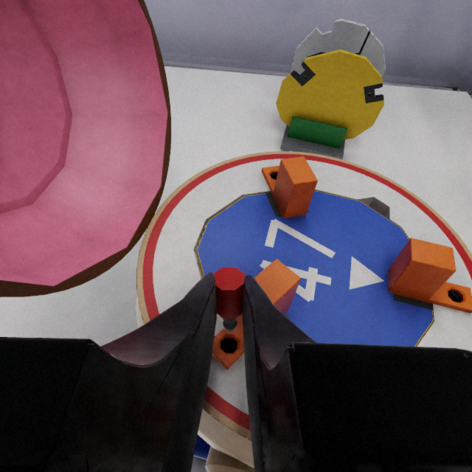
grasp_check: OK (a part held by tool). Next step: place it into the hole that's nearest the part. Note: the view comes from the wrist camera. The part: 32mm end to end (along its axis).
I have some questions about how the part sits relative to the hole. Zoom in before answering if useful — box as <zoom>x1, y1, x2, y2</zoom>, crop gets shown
<zoom>180, 270, 280, 370</zoom>
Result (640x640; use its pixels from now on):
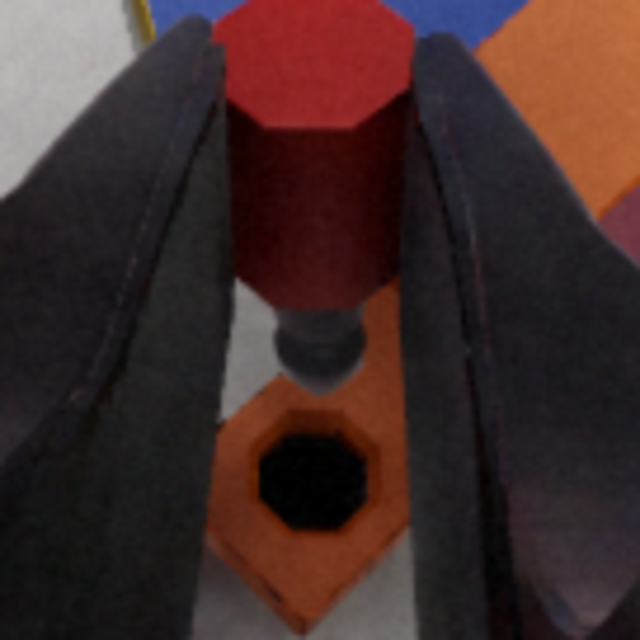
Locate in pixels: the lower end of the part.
(321, 383)
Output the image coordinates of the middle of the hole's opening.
(314, 472)
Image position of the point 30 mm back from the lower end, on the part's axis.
(312, 69)
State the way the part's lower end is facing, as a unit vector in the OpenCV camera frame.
[0.01, 0.77, 0.64]
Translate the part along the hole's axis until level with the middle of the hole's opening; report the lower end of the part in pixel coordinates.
(311, 442)
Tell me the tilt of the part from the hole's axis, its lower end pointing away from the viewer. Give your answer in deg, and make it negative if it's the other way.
-11
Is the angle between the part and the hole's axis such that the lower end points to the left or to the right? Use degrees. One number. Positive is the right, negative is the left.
7
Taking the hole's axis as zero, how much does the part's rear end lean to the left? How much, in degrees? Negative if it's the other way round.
7
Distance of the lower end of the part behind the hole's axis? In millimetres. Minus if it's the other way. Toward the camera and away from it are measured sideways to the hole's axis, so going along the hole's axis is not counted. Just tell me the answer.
2.2
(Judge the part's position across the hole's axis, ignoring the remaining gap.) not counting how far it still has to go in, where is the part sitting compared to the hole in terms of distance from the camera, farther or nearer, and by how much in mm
farther, 2.2 mm
